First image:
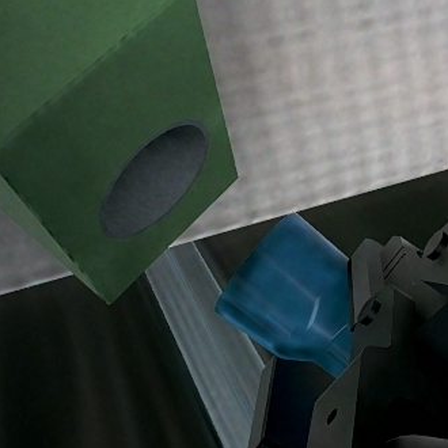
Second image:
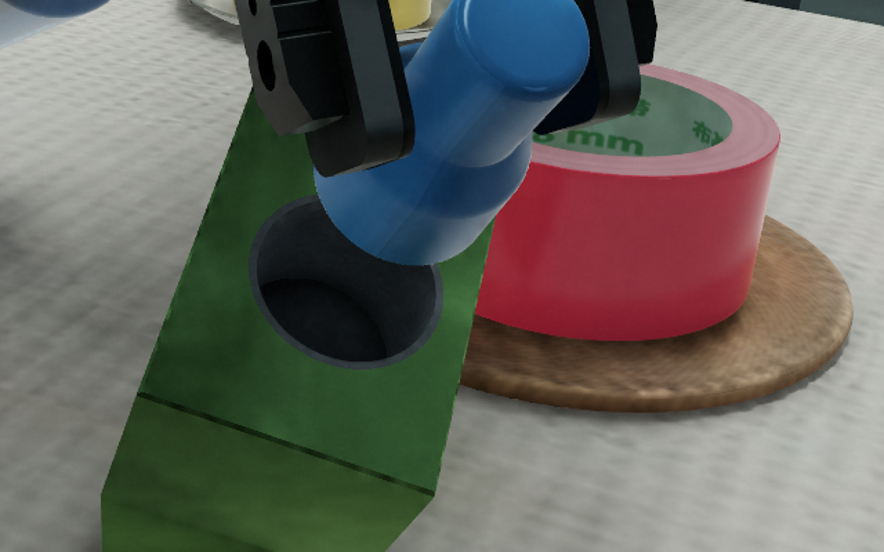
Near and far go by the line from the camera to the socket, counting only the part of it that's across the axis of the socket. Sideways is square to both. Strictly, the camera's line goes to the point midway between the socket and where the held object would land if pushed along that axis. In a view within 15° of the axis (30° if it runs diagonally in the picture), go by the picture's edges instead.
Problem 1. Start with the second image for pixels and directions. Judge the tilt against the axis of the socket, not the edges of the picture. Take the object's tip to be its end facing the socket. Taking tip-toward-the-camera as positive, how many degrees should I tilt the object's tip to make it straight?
9 degrees
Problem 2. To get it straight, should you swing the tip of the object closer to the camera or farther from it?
closer
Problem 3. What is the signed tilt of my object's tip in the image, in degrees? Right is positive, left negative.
-5°
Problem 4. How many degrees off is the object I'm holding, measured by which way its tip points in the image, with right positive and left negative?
-5°
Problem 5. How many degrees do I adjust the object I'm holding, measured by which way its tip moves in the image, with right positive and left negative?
5°
